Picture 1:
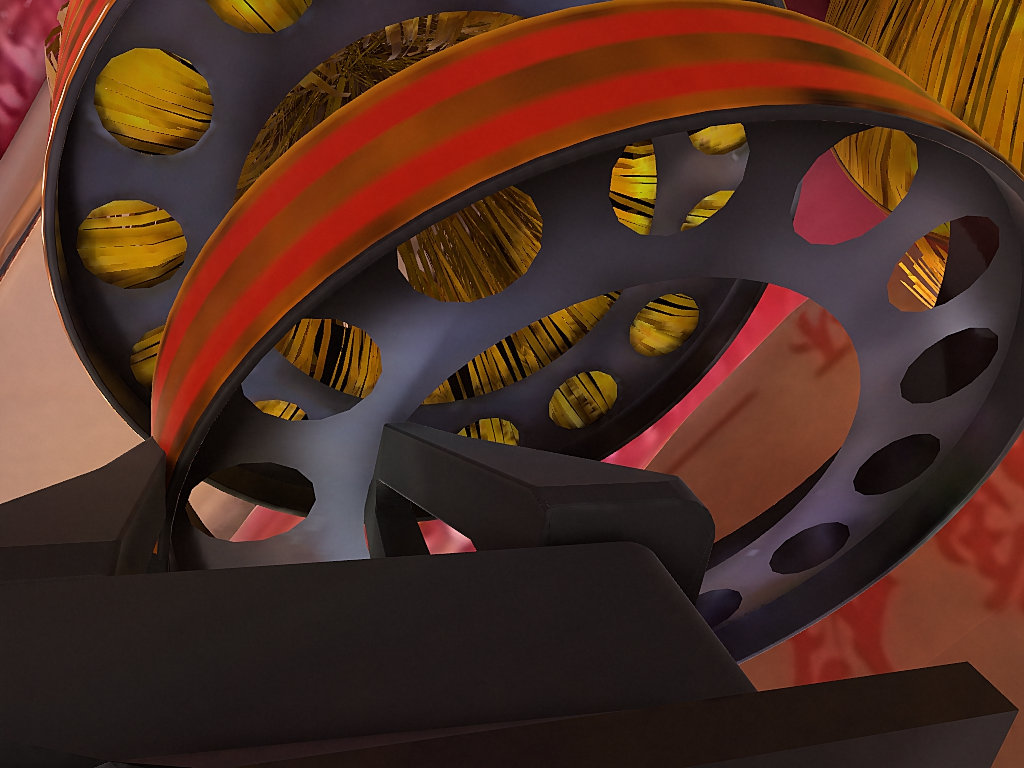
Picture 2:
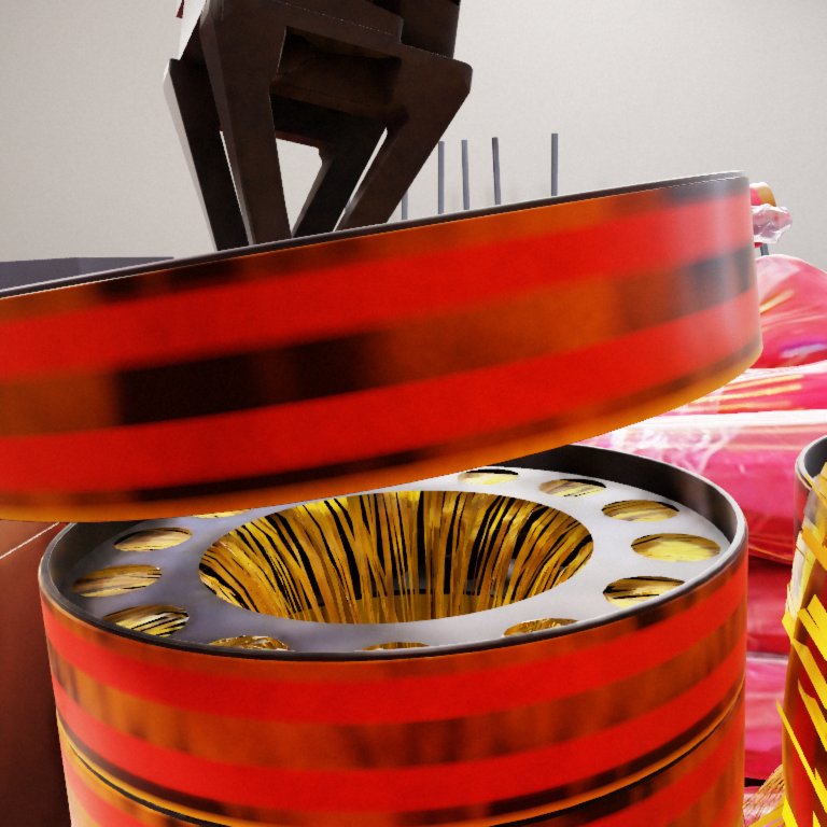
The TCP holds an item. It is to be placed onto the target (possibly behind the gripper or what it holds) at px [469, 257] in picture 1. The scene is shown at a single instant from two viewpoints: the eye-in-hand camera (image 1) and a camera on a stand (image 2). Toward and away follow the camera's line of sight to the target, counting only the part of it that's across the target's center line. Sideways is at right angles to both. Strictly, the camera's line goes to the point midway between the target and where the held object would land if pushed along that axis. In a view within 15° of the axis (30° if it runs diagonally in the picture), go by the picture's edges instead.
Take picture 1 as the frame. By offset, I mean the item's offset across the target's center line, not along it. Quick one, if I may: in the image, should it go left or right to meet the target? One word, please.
left

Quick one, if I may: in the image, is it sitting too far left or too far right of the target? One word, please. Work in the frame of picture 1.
right

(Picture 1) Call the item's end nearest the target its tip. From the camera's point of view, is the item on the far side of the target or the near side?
The far side

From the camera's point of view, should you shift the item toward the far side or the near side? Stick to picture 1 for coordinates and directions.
The near side

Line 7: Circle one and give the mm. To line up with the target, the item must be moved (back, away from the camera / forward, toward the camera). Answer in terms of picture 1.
Forward, toward the camera, 21.3 mm

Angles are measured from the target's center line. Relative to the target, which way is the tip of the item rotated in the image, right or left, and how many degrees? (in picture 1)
Right, 5 degrees

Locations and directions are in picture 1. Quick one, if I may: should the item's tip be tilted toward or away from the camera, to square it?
Away

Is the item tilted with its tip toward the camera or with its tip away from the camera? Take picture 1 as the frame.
It's tilted 4° with its tip toward the camera.
